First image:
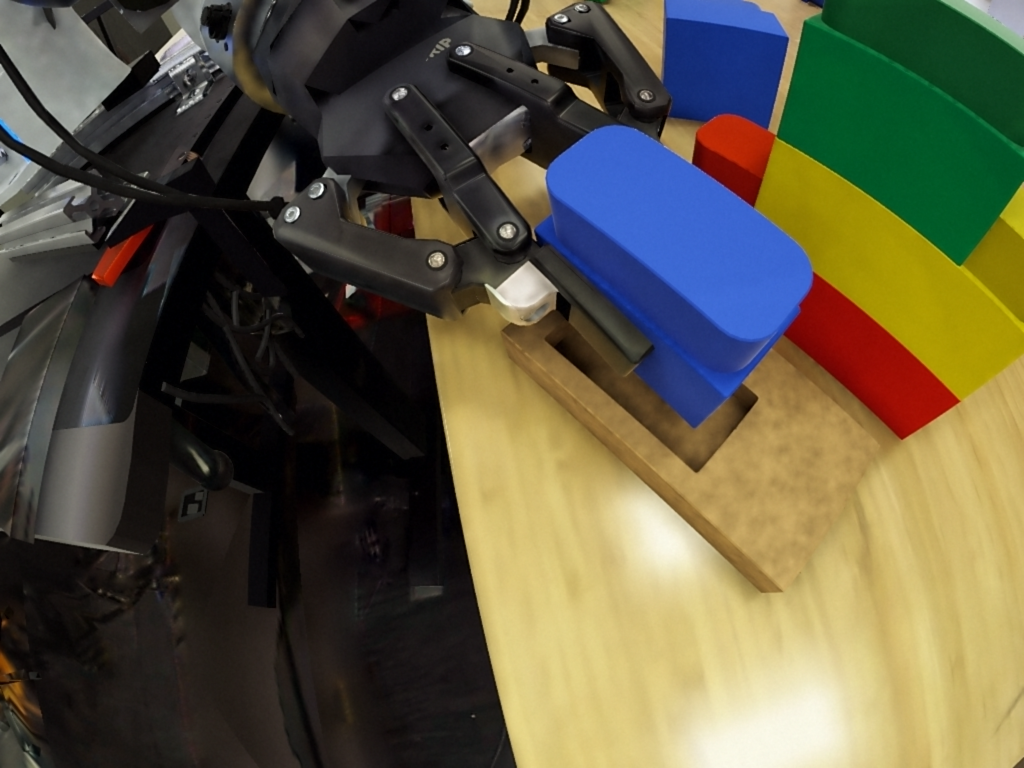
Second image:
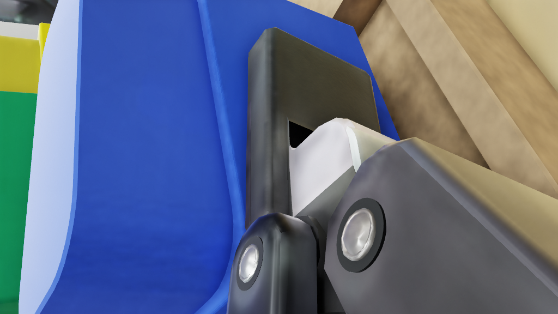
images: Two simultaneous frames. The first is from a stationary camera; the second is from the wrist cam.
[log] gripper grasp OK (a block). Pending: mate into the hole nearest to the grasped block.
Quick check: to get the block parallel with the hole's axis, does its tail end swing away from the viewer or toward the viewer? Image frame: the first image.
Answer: Away
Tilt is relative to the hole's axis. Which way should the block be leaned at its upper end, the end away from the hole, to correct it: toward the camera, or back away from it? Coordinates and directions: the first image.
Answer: Back away from it
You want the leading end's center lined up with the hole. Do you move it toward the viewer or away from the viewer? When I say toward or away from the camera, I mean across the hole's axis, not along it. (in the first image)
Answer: Toward
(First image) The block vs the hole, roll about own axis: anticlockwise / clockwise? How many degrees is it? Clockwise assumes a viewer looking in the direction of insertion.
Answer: 1.5° clockwise
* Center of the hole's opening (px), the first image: (651, 367)
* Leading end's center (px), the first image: (653, 324)
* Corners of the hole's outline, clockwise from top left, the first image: (542, 338), (610, 279), (759, 397), (696, 474)
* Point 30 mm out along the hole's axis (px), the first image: (664, 315)
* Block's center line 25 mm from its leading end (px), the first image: (662, 288)
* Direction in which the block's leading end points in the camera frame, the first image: [0.19, 0.27, 0.95]
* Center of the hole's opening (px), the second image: (381, 125)
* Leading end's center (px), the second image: (348, 180)
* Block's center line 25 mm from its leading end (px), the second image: (243, 159)
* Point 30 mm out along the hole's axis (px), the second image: (252, 116)
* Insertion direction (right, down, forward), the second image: [0.87, 0.03, 0.49]
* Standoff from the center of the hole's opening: 6.3 mm
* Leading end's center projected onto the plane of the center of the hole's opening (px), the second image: (373, 180)
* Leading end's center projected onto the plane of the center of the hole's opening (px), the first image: (651, 335)
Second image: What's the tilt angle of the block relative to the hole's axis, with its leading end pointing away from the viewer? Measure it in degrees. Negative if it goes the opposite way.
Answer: 2.5
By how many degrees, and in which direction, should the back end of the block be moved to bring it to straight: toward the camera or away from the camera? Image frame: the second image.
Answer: 2.5°, away from the camera
